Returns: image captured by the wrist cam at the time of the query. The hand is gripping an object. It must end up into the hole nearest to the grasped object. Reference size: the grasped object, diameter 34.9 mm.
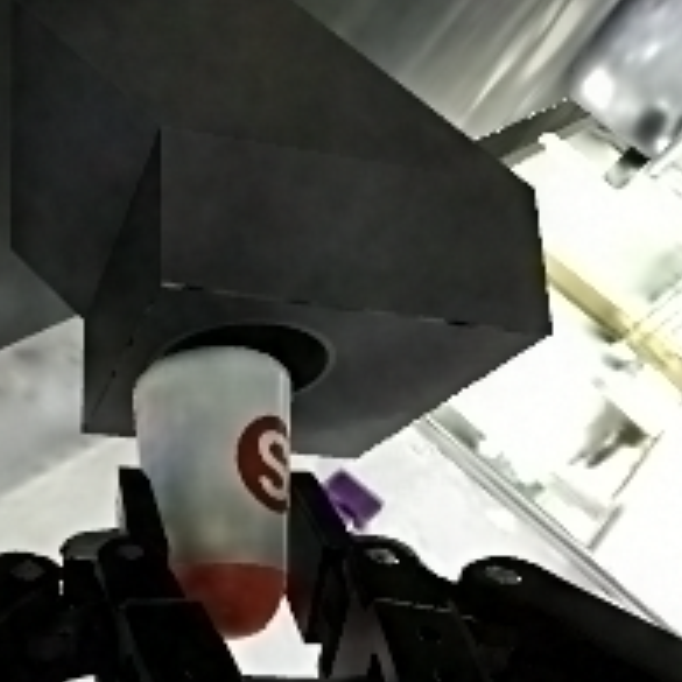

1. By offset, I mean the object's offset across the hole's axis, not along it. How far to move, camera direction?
3 mm away from the camera.
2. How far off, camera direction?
3 mm too close to the camera.
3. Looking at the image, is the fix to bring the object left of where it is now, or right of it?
The fix is to bring it right.
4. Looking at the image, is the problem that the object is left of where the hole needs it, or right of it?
It's left of it.
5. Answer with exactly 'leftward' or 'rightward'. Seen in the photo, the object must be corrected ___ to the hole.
rightward
